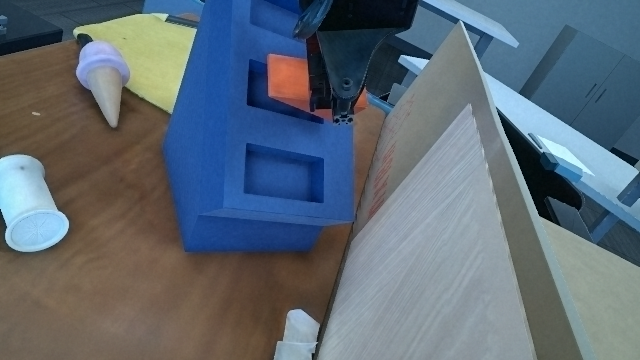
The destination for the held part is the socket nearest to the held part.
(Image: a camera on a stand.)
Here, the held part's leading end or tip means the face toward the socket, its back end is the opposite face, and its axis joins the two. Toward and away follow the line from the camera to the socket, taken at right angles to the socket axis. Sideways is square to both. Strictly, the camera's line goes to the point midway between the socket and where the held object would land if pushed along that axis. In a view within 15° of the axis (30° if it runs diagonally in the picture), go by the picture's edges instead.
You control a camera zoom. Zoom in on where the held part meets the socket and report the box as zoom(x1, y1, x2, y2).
zoom(220, 10, 370, 160)
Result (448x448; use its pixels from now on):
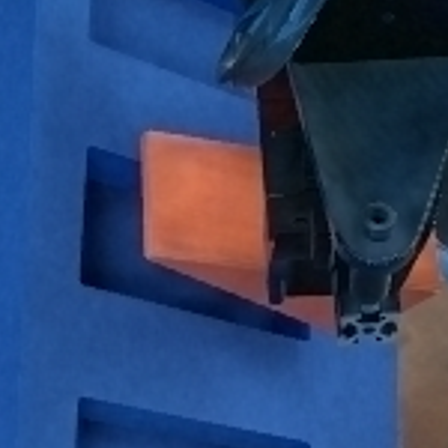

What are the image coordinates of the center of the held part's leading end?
(249, 243)

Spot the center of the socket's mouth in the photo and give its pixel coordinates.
(202, 247)

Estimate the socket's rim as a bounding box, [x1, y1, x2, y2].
[79, 143, 310, 342]

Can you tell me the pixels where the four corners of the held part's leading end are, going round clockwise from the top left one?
(137, 133), (339, 229), (352, 343), (143, 260)

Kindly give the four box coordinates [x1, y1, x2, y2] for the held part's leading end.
[137, 133, 352, 343]

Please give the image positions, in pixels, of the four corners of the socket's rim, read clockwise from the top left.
(84, 143), (310, 216), (310, 342), (79, 284)

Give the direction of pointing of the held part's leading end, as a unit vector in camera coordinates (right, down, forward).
[-0.69, 0.32, 0.65]

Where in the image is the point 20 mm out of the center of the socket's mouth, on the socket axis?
(257, 217)

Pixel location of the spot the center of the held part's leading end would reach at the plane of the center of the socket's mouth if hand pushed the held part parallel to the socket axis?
(209, 265)

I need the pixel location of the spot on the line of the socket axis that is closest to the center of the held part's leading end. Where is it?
(242, 225)

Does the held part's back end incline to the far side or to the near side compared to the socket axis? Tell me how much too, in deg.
11 degrees to the far side

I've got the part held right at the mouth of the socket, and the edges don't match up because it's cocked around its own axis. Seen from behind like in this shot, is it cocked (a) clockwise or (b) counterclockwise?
a

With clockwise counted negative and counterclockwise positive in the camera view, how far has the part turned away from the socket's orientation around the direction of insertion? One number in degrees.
-2°

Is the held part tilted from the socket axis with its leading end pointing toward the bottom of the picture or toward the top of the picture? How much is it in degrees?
4 degrees down

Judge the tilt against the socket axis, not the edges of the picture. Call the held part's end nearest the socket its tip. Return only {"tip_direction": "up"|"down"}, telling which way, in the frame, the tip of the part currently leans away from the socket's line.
{"tip_direction": "down"}

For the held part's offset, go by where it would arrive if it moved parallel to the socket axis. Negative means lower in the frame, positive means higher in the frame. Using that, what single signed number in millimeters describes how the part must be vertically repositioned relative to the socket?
+4 mm

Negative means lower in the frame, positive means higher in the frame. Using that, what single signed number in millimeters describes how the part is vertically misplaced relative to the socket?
-4 mm

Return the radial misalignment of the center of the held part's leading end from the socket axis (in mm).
4
